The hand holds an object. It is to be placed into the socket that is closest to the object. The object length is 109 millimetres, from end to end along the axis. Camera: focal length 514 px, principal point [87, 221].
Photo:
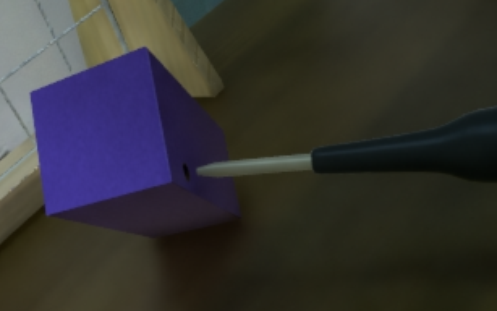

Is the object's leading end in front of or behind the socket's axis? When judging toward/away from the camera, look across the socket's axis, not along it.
behind

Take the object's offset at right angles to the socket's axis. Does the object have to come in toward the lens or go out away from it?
in

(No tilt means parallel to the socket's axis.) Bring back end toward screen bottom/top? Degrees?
Toward screen top, 10°

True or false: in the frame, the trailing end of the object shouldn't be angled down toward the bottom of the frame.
True
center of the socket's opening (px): [186, 172]
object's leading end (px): [197, 171]
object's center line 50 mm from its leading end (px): [371, 156]
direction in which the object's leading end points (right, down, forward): [-0.91, 0.05, 0.41]
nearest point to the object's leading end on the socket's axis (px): [191, 170]
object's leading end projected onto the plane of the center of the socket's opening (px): [192, 172]
